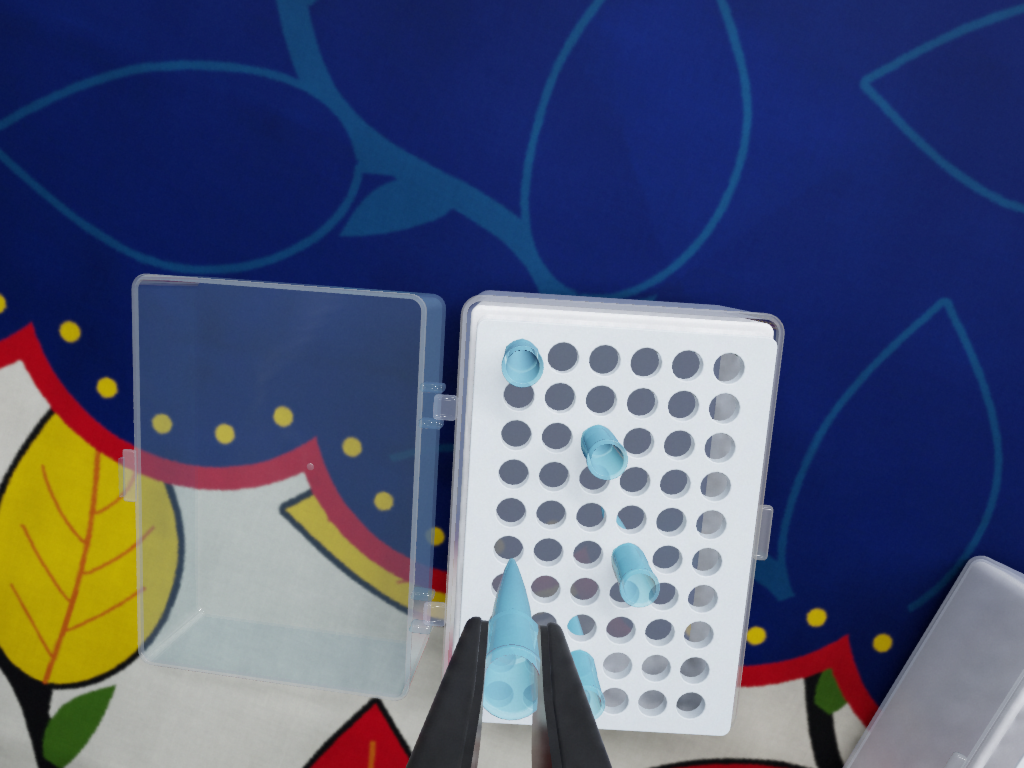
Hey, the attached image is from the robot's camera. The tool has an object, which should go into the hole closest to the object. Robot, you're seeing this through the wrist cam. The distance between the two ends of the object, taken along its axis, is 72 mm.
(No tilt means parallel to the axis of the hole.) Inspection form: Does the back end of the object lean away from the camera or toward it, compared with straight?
The back end leans 9.7° toward the camera.
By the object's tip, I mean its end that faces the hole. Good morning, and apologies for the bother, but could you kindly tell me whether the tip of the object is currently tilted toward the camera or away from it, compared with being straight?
Away
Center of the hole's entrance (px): [510, 512]
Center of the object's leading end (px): [511, 561]
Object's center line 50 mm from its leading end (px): [511, 632]
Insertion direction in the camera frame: [0.00, -0.17, 0.98]
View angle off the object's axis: 12.9 degrees
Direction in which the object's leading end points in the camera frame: [0.00, 0.00, 1.00]
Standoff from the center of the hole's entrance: 32.6 mm
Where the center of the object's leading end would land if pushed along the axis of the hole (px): [511, 512]
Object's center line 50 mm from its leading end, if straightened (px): [512, 683]
